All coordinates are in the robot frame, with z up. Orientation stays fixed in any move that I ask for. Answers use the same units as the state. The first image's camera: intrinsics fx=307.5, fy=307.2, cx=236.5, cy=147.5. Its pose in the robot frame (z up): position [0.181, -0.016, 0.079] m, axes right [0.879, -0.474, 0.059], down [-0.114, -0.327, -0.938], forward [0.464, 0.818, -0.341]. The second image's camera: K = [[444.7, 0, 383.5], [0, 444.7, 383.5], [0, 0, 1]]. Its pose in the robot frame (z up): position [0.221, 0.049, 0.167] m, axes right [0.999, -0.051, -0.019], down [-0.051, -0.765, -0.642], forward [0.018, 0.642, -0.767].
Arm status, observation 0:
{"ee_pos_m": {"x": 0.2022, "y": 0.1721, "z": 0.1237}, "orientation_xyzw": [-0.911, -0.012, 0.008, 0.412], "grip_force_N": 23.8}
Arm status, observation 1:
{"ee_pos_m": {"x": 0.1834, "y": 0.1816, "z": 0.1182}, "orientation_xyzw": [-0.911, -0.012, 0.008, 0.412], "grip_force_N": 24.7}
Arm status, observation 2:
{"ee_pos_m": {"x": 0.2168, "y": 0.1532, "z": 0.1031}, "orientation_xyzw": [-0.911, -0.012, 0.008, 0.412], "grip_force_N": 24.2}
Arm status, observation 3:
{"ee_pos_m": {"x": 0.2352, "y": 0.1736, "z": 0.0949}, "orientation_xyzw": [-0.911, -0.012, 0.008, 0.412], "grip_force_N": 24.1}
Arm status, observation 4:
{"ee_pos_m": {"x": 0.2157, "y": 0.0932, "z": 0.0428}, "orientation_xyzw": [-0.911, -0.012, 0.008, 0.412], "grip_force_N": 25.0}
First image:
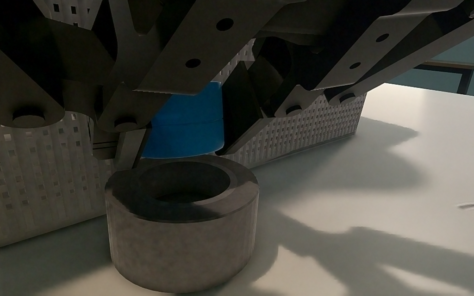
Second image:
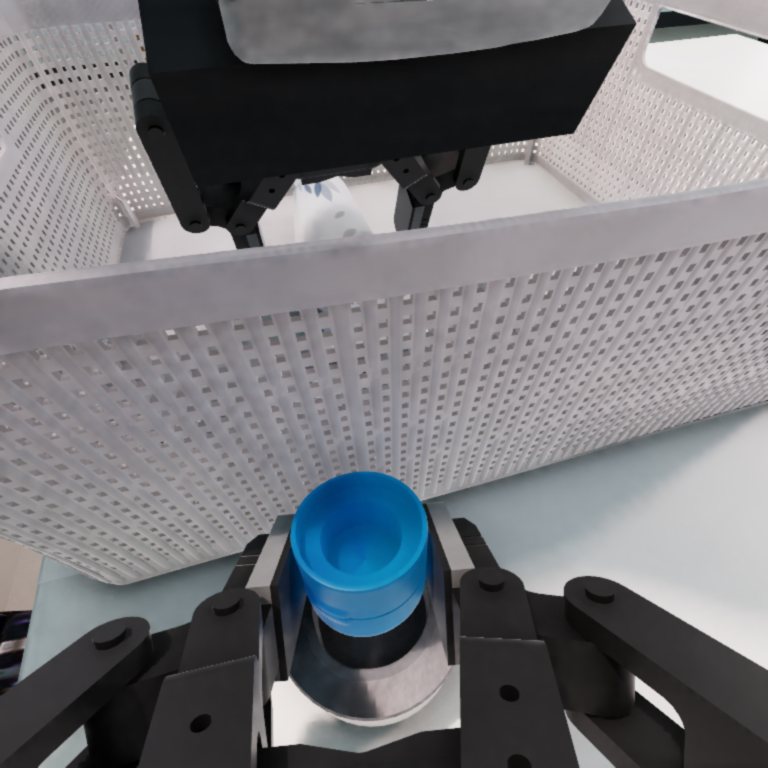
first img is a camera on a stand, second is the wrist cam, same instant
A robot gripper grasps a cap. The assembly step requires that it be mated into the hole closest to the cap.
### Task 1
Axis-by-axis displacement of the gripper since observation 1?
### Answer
{"x": 0.0323, "y": -0.0884, "z": -0.0754}
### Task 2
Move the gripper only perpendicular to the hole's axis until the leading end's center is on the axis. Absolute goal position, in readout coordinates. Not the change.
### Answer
{"x": 0.2159, "y": 0.0897, "z": 0.0428}
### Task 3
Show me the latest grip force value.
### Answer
25.0 N
